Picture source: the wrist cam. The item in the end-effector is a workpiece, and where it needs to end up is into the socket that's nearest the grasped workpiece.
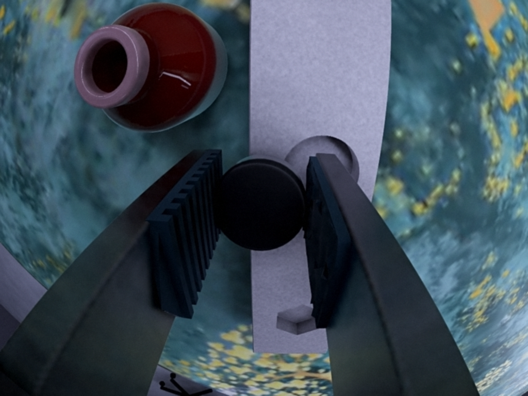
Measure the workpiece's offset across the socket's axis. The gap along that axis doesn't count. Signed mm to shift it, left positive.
-19.5 mm
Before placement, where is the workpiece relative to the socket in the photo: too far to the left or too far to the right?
It's too far to the left.
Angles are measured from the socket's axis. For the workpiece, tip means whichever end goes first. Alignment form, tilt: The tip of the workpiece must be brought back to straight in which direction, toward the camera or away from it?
The tip must be brought back 12° toward the camera.
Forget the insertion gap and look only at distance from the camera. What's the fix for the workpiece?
Move it toward the camera.
